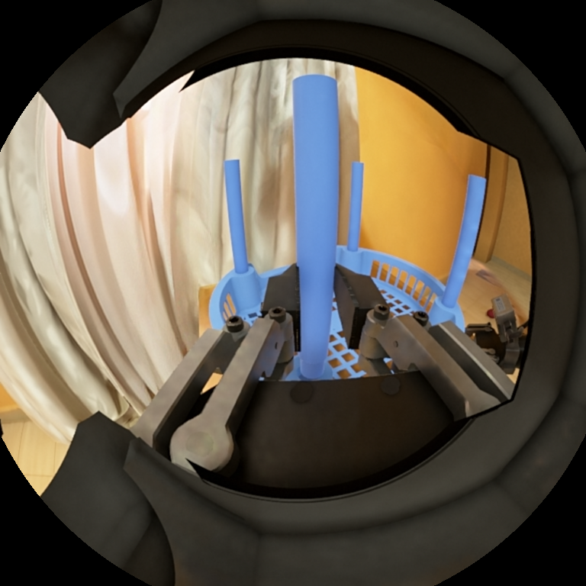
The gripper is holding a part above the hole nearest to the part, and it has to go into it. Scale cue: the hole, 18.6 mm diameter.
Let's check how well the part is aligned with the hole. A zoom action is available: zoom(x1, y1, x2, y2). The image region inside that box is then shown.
zoom(240, 290, 360, 410)
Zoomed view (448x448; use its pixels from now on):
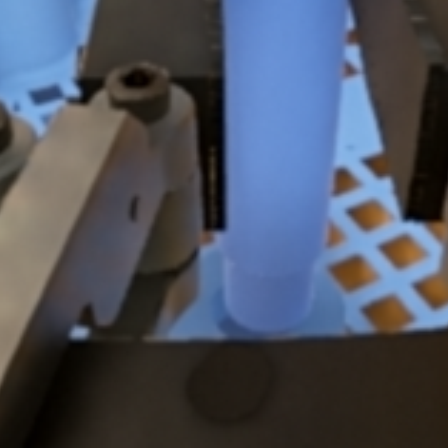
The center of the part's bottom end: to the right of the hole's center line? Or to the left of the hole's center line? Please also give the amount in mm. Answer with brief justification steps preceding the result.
Leading end at (268, 301), hole at (254, 308)
Gap along the axis ≈ 5.0 mm
Pushed straight in, it lands at (267, 316)
Its miss has a component of 13.6 px right
Scale that way ≈ 4.72 px/mm
Offset = 13.6 / 4.72 = 2.9 mm
=> Right, 2.9 mm
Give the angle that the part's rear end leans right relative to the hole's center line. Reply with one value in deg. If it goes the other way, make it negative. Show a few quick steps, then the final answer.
Leading end at (268, 301)
50 mm back along its center line: (276, 112)
If it were straight, that would be at (279, 111)
The difference has a component of 2.9 px left
At about 5.93 px/mm, that's 2.9 / 5.93 = 0.5 mm
Its rear end leans asin(0.5 / 50) = 1° that way, so its leading end points right
=> -1
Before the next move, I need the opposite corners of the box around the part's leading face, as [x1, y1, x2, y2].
[224, 269, 311, 335]
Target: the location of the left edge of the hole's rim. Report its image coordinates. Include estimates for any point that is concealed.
(210, 306)
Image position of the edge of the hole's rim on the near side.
(251, 343)
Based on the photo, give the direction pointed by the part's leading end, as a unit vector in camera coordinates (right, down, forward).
[0.03, 0.86, 0.51]
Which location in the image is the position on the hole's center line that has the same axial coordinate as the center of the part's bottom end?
(254, 293)
